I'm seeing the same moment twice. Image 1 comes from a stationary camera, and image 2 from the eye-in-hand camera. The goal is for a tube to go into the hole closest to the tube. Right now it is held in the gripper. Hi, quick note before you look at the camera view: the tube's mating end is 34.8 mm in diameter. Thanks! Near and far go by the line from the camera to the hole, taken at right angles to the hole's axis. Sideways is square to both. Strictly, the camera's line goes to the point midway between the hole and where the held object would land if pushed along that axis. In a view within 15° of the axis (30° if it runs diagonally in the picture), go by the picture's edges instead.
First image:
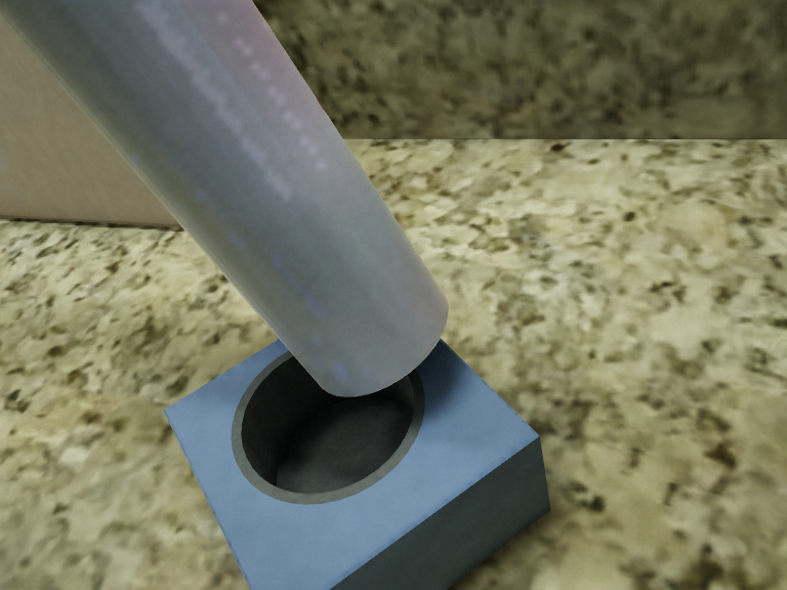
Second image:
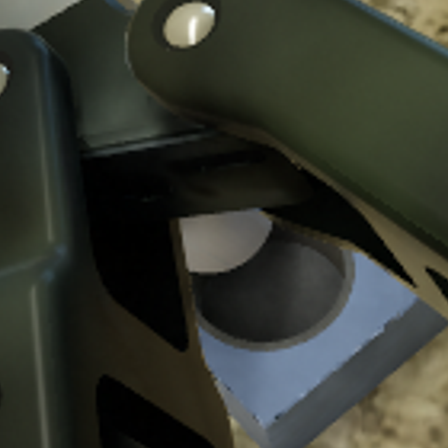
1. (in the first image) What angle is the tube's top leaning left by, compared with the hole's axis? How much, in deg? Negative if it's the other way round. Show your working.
Bottom at [383, 340]
50 mm back along its center line: [247, 162]
If it were straight, that would be at [315, 159]
The difference has a component of 61.6 px left
At about 5.52 px/mm, that's 61.6 / 5.52 = 11.2 mm
Its top leans asin(11.2 / 50) = 13° that way, so its bottom points right
Final answer: 13
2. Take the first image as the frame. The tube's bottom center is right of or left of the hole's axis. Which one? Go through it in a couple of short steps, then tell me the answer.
Bottom at [383, 340], hole at [326, 411]
Gap along the axis ≈ 9.6 mm
Pushed straight in, it lands at [392, 366]
Its miss has a component of 79.0 px right
Scale that way ≈ 4.37 px/mm
Offset = 79.0 / 4.37 = 18.1 mm
Final answer: Right
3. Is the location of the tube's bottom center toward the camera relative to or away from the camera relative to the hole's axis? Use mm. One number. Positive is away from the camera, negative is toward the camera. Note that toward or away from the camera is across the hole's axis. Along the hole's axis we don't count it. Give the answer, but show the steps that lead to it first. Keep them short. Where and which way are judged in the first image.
The first image: bottom at [383, 340], hole at [326, 411]
The second image: bottom at [210, 209], hole at [263, 269]
Let g be the gap along the axis, d the offset away from the first image's camera, and s the offset to the right in the first image
s ≈ 18.1 mm
In the first image it looks 8.0 mm out along the axis: 0.63 g + 0.77 d - 0.07 s = 8.0
In the second image it looks -9.0 mm across the axis (right is positive): -0.96 d - 0.29 s = -9.0
Solving: g = 9.9 mm, d = 3.9 mm
Final answer: 3.9
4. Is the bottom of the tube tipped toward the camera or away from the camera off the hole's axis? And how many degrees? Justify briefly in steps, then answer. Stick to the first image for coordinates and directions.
If it were straight, the tube would be seen about 42° from end-on
It's seen about 57° from end-on
Its top leans 57 - 42 = 15° away from the camera, so its bottom points toward the camera
Final answer: 15° toward
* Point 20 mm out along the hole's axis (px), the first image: [298, 357]
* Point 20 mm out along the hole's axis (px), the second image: [253, 235]
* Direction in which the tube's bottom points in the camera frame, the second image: [0.46, 0.22, 0.86]
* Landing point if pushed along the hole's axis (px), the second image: [215, 226]
